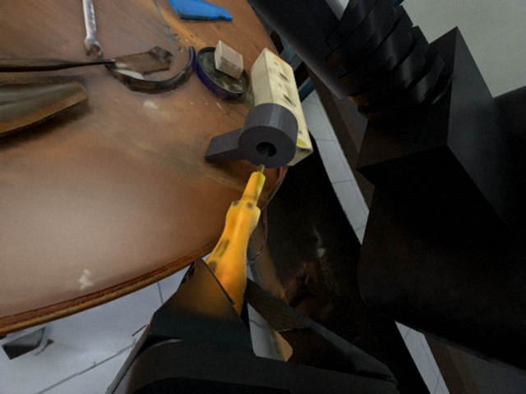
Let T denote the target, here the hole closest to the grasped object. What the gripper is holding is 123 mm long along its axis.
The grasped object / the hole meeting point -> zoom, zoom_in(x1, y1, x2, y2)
zoom_in(220, 130, 320, 230)
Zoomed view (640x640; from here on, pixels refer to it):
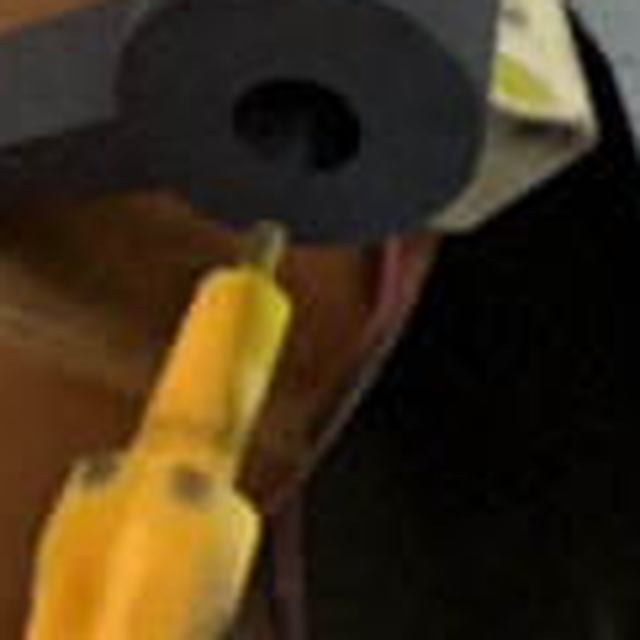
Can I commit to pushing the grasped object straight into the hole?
No. Swing the grasped object's tail end 6° right, pivoting on its leading end. Then guide it straight in.
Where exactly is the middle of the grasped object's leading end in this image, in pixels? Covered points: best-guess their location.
[270, 232]
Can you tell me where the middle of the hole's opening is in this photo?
[296, 128]
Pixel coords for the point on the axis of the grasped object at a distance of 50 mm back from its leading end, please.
[141, 586]
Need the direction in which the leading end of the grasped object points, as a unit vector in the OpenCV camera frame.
[0.27, -0.82, 0.51]
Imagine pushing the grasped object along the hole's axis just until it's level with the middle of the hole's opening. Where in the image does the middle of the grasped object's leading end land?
[294, 127]
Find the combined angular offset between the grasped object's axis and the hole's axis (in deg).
6°
